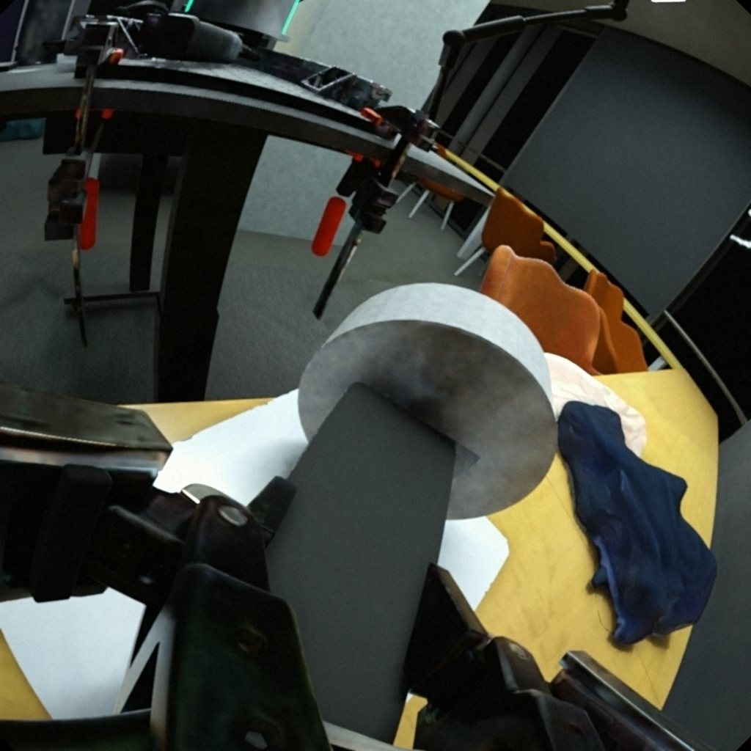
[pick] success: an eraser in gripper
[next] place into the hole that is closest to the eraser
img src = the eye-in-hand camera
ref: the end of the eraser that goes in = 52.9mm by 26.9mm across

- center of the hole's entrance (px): (419, 444)
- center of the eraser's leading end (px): (392, 429)
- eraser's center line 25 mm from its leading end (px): (376, 468)
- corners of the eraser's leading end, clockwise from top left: (361, 378), (453, 440), (418, 473), (333, 418)
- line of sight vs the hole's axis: 47 degrees
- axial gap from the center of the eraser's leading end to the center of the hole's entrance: 9.2 mm
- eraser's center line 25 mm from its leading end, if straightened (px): (374, 472)
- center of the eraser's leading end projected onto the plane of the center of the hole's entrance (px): (397, 415)
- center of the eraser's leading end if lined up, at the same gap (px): (414, 458)
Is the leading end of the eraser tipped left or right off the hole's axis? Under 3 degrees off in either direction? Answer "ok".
ok
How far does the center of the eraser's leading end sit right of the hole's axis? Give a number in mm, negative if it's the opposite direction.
-13.8
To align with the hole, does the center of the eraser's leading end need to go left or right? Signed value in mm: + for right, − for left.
13.8
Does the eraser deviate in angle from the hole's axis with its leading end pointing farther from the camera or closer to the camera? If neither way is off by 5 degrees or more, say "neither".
farther
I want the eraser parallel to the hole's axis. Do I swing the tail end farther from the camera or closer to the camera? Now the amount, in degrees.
7 degrees farther
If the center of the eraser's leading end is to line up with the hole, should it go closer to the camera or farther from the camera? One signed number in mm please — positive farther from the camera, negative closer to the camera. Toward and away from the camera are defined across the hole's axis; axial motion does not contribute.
12.8
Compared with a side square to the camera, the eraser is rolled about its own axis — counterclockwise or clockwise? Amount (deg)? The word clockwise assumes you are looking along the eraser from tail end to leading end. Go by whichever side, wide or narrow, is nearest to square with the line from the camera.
15 degrees clockwise
